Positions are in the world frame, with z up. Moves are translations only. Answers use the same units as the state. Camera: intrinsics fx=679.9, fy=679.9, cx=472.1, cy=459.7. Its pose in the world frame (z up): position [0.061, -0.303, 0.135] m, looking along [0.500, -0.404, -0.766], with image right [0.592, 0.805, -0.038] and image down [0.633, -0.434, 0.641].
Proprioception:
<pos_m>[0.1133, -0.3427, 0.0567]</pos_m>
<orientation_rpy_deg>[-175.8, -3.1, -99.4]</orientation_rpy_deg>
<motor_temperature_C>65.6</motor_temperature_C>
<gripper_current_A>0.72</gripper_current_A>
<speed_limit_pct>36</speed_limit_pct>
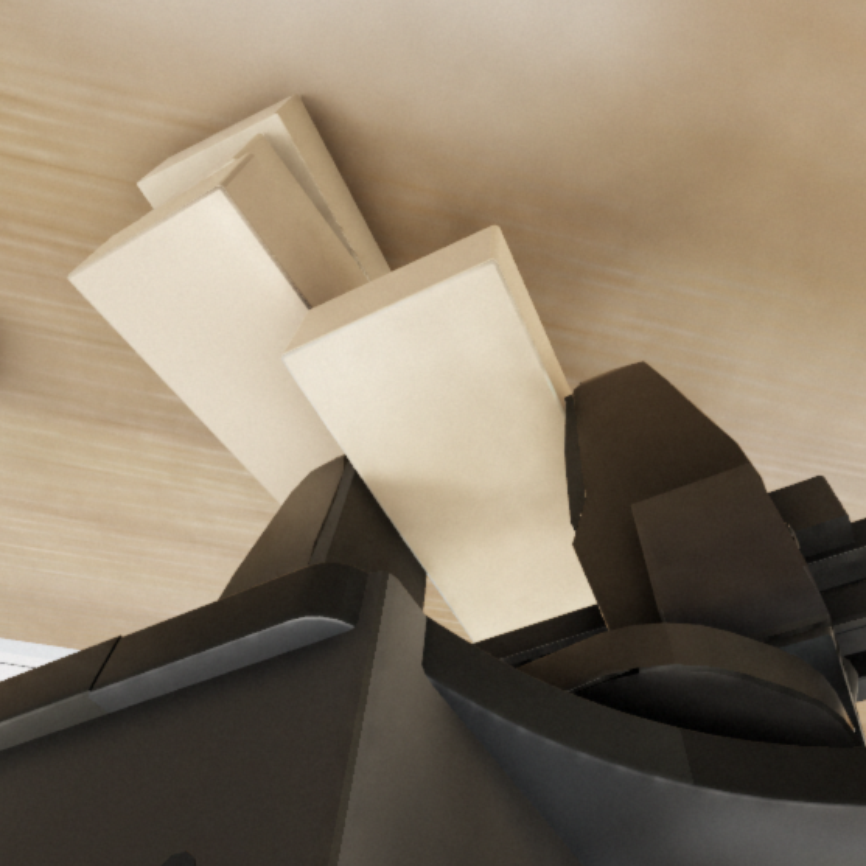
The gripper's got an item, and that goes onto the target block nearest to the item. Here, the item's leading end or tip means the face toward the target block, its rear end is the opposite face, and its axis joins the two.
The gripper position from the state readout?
[0.1133, -0.3427, 0.0567]

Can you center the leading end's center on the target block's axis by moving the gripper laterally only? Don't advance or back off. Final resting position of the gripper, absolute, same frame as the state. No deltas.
[0.0896, -0.3690, 0.0567]
